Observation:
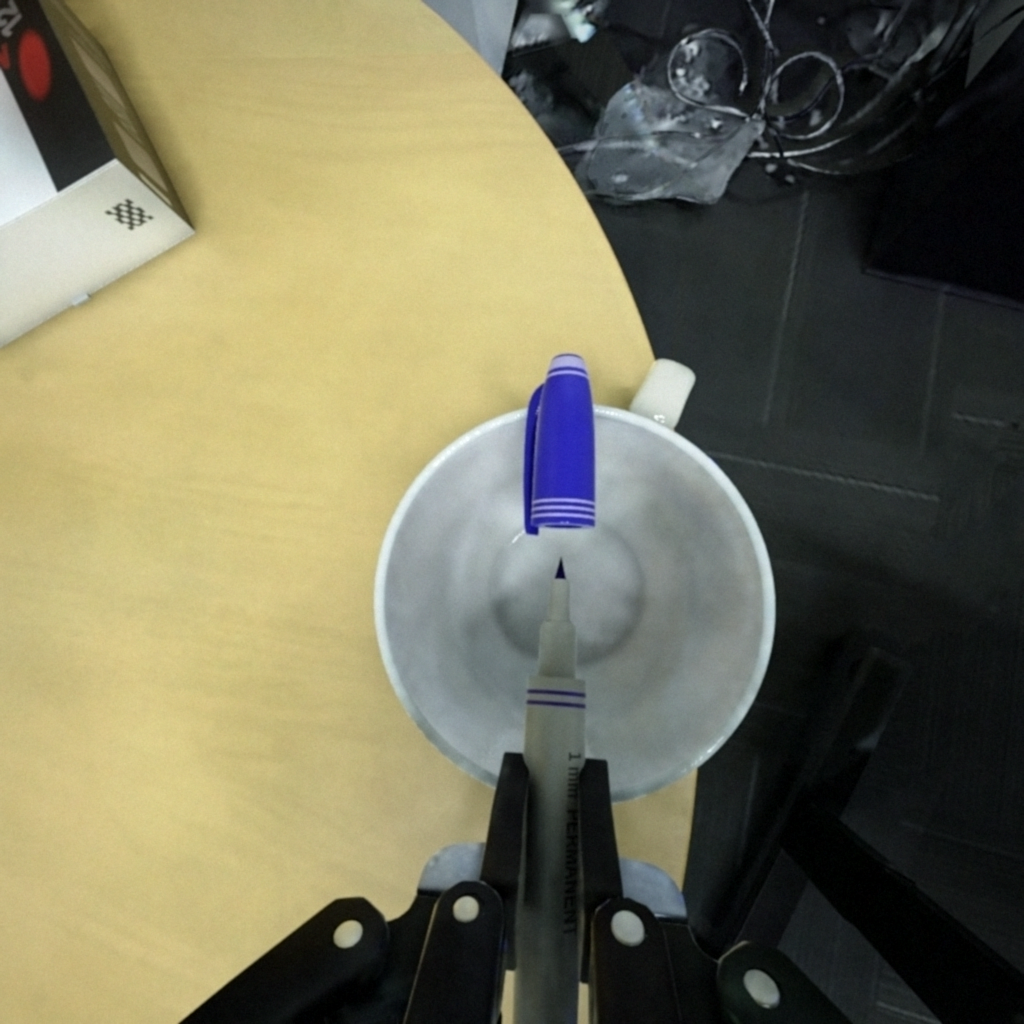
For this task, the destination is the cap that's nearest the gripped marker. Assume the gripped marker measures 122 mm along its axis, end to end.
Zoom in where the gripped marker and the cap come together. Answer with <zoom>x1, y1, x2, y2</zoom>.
<zoom>490, 520, 630, 660</zoom>
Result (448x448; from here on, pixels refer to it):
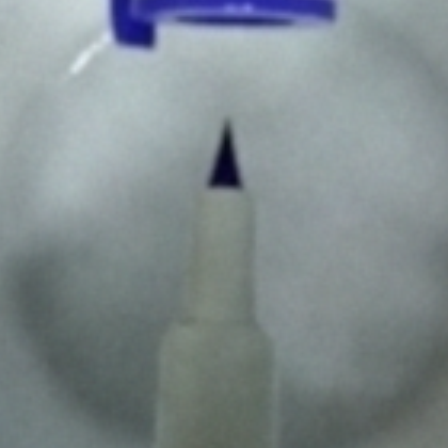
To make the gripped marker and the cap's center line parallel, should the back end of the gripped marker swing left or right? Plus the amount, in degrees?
0°
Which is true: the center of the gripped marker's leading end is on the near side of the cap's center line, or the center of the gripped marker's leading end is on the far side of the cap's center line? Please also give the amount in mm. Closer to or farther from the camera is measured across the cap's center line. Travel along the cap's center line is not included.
Can't tell exactly from this view: somewhere between 2.0 mm to the far side and 15.0 mm to the far side. A closer look or another angle would help.
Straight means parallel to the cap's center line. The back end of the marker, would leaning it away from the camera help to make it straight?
Yes
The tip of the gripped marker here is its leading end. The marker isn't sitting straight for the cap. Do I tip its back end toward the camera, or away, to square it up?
Away
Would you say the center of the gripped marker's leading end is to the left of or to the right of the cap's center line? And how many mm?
Left, 0.3 mm
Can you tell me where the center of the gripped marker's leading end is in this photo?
(227, 112)
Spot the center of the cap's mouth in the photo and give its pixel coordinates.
(233, 20)
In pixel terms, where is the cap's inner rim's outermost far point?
(233, 26)
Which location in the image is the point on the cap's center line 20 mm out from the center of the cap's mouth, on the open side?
(228, 247)
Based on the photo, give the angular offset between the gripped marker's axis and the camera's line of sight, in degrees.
72°
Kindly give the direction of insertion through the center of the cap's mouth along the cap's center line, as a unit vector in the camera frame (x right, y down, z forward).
[0.04, -0.99, 0.12]
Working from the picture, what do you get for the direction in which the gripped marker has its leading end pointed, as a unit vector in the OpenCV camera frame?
[0.07, -0.92, 0.38]
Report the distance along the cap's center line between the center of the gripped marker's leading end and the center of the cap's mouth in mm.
7.9 mm
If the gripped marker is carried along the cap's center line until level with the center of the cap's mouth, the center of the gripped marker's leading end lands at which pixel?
(229, 26)
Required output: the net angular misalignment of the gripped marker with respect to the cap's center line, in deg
16°
